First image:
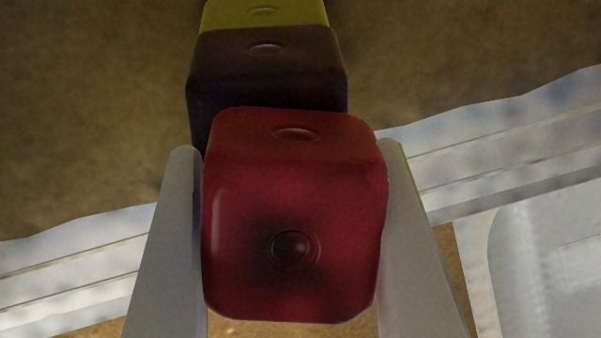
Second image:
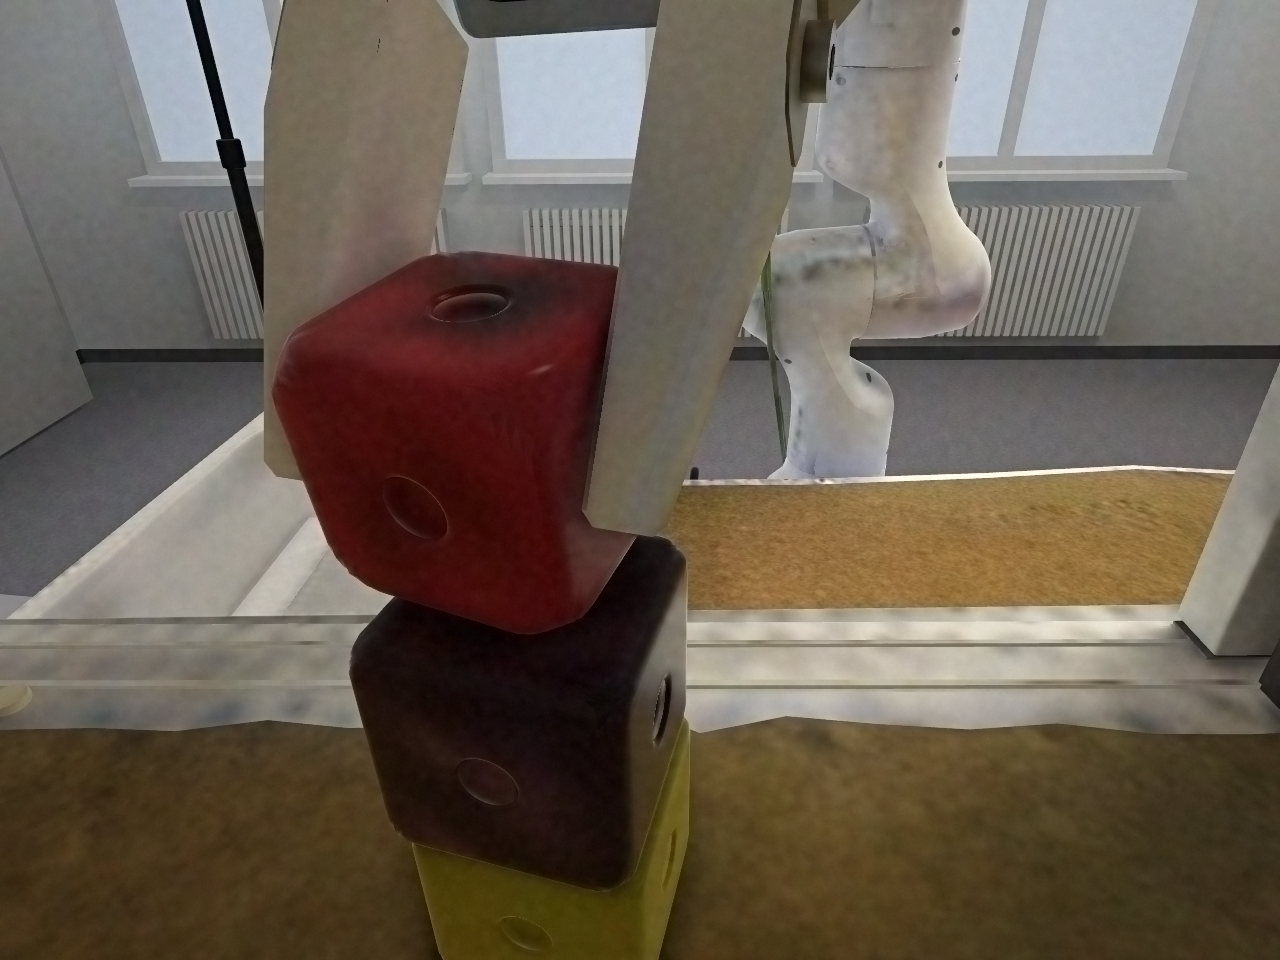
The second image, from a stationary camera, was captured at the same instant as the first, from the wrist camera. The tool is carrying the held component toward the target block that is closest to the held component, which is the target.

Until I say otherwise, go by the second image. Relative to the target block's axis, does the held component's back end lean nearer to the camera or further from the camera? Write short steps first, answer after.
If it were straight, the held component would be seen about 57° from end-on
It's seen about 51° from end-on
Its back end leans 57 - 51 = 6° nearer to the camera, so its leading end points further from the camera
Answer: nearer
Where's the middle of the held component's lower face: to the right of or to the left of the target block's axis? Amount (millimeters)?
left, 1.4 mm
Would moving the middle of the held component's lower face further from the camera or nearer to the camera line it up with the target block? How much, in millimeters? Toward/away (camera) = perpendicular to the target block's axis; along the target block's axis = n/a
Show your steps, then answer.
The second image: leading end at [515, 535], target block at [531, 583]
The first image: leading end at [287, 176], target block at [270, 152]
Let g be the gap along the axis, d the offset away from the second image's camera, and s the offset to the right in the second image
s ≈ -1.4 mm
In the second image it looks 6.5 mm out along the axis: 0.8 g + 0.6 d + 0.01 s = 6.5
In the first image it looks 3.8 mm across the axis (right is positive): 0.51 d - 0.86 s = 3.8
Solving: g = 4.3 mm, d = 5.1 mm
Answer: nearer, 5.1 mm
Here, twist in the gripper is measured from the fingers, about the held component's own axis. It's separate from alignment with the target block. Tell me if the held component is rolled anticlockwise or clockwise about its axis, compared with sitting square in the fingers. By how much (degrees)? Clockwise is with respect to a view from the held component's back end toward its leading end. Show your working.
Across its leading end, its midline runs from [416, 510] to [625, 563]
Square in the fingers, that would run from [409, 518] to [630, 554]
So it's rolled about 6° clockwise
Answer: clockwise, 6°
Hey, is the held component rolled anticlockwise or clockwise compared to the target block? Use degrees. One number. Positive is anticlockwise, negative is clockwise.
-8
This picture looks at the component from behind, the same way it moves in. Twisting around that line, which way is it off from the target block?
Clockwise.
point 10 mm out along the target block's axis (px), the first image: [269, 175]
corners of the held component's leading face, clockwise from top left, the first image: [216, 102], [368, 112], [351, 244], [211, 237]
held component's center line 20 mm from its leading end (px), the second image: [489, 406]
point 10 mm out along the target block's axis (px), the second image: [524, 518]
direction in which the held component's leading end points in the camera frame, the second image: [0.05, 0.81, 0.59]
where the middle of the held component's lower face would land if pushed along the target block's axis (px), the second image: [518, 562]
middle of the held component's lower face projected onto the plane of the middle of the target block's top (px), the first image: [286, 166]
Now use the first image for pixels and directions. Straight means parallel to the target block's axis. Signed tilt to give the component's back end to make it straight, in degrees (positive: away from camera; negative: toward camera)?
+7°
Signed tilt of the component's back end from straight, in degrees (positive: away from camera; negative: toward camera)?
-7°
